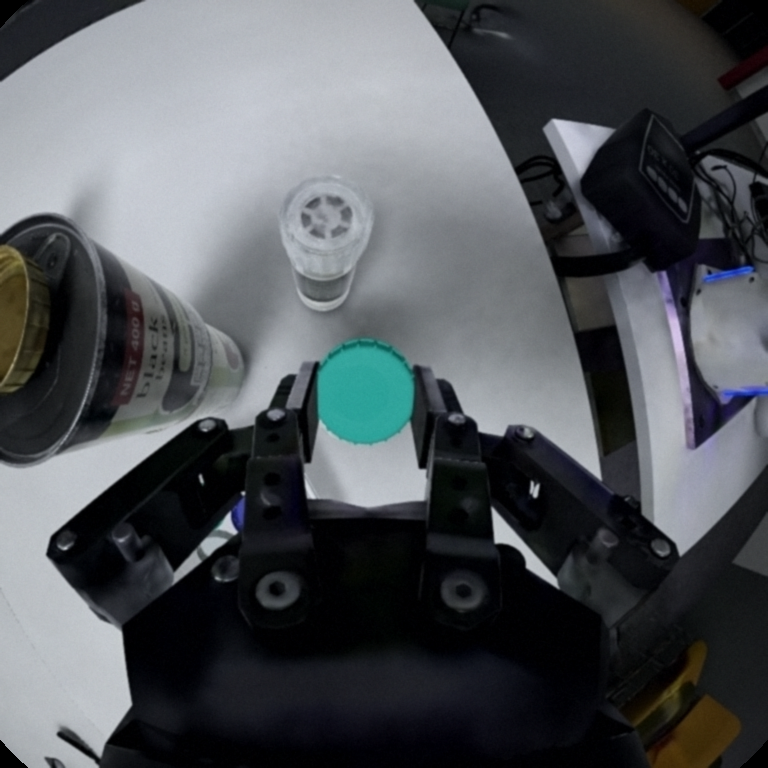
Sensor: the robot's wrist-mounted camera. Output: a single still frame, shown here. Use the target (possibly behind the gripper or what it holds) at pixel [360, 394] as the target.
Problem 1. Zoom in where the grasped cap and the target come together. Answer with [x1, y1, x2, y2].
[260, 280, 460, 480]
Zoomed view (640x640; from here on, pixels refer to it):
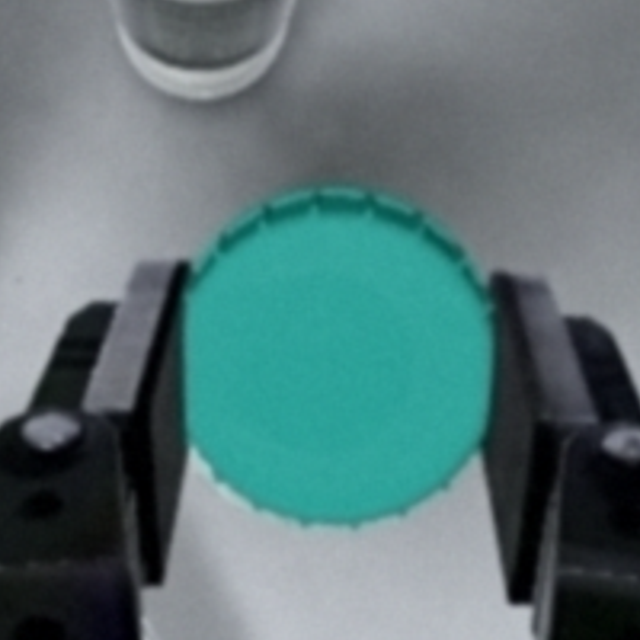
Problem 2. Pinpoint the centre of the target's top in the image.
[322, 366]
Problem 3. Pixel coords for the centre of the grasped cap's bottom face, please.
[335, 349]
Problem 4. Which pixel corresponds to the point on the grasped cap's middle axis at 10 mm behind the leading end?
[335, 374]
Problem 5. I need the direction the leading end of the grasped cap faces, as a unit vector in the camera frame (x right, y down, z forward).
[-0.05, -0.27, 0.96]
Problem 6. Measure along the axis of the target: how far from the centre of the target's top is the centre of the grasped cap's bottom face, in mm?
Unclear from nearly end-on: probably 13 to 30 mm. A side view would settle it.
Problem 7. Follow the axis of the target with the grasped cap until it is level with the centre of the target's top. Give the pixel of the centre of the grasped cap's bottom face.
[319, 349]
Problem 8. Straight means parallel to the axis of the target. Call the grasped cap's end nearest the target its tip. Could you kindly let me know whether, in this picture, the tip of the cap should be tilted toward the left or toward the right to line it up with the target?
The tip should be tilted toward the left.
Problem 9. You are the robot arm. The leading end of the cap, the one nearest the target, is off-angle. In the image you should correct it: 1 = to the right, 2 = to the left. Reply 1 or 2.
2
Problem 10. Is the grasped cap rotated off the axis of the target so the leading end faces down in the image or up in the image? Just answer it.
up
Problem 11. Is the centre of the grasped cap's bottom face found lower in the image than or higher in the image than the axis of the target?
higher
